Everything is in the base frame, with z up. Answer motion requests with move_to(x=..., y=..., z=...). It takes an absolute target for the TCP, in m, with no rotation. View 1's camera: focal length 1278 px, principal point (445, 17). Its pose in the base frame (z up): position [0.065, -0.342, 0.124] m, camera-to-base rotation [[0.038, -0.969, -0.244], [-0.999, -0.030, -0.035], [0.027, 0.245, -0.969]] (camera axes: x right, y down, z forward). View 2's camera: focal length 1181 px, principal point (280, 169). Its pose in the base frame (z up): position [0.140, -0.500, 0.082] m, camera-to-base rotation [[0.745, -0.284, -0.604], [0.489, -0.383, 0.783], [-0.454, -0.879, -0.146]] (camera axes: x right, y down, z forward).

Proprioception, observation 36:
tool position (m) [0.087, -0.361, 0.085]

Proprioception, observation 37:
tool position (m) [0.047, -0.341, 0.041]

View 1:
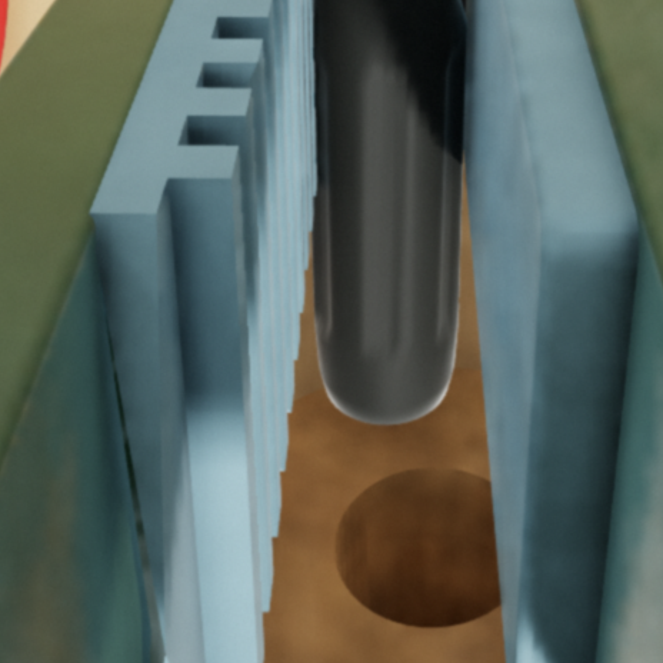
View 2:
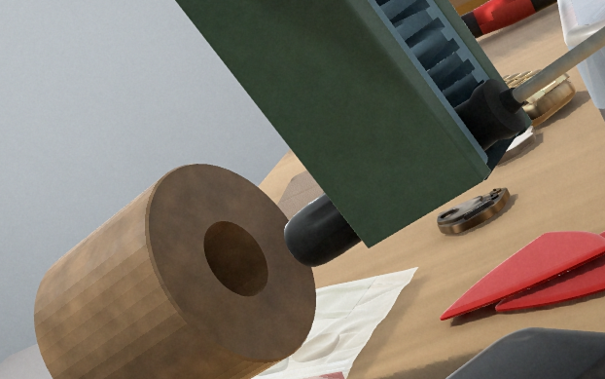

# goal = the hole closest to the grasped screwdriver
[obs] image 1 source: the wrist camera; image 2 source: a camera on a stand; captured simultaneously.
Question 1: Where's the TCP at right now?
[0.047, -0.341, 0.041]
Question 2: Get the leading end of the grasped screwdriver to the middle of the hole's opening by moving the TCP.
move_to(x=0.036, y=-0.345, z=0.044)
